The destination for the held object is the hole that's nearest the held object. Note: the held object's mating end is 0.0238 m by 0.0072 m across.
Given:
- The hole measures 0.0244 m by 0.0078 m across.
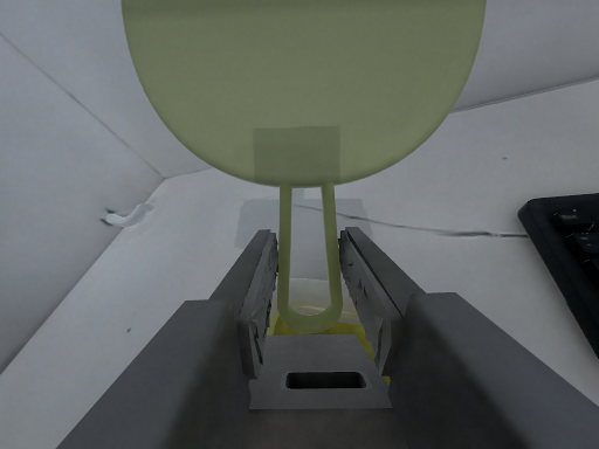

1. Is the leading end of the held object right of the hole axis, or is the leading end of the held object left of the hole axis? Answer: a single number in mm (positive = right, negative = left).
-4.3
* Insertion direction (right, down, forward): [0.02, 0.98, -0.17]
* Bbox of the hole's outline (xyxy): [284, 371, 368, 389]
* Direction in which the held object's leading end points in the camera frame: [0.03, 1.00, 0.06]
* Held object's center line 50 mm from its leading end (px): (306, 193)
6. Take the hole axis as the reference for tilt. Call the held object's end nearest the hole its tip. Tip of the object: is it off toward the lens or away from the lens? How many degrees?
Away from the lens, 14°
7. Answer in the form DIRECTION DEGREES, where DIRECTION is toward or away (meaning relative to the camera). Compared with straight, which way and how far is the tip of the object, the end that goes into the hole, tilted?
away 14
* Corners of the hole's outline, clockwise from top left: (287, 372), (360, 371), (368, 388), (284, 389)
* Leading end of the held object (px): (310, 329)
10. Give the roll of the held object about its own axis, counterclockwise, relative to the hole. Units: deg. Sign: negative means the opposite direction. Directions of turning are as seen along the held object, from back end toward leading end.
0
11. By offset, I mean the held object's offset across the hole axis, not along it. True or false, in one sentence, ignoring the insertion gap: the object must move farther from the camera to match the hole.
False, it must not move farther from the camera.
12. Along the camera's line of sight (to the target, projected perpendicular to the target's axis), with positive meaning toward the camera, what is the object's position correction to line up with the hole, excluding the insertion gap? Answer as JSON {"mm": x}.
{"mm": 8.2}
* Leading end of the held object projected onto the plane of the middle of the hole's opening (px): (311, 364)
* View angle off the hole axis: 60°
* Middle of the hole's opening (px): (324, 379)
